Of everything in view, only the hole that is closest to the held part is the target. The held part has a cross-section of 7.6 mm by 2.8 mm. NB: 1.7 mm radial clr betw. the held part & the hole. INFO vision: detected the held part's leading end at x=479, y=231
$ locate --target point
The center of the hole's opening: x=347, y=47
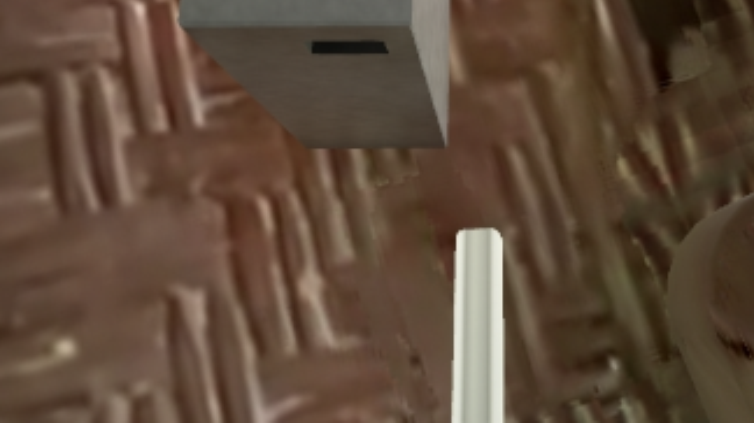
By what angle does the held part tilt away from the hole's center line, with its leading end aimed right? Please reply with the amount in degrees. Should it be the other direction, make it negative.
0.8

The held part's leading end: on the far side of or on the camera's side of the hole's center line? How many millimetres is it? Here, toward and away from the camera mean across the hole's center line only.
camera's side, 4 mm

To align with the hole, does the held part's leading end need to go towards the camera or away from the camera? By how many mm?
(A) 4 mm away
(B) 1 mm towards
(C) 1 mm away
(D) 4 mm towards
A

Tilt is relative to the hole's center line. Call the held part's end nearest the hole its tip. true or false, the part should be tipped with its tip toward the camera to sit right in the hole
true

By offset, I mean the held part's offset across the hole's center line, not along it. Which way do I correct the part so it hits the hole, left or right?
left

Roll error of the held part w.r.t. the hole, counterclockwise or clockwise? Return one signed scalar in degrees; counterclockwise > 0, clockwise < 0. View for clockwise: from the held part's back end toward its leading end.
8.7

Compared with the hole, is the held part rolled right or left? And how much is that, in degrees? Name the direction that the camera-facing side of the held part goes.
left, 8.7 degrees

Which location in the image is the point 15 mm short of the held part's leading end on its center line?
x=478, y=357

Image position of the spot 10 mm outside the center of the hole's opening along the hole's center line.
x=342, y=118

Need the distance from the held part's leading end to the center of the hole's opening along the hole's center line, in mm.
25 mm

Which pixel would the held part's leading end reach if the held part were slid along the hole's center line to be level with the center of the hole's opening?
x=480, y=43

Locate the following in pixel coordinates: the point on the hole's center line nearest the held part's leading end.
x=335, y=234

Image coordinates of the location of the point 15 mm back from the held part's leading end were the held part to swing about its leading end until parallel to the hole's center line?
x=478, y=358

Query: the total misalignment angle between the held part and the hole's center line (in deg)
8.4 degrees
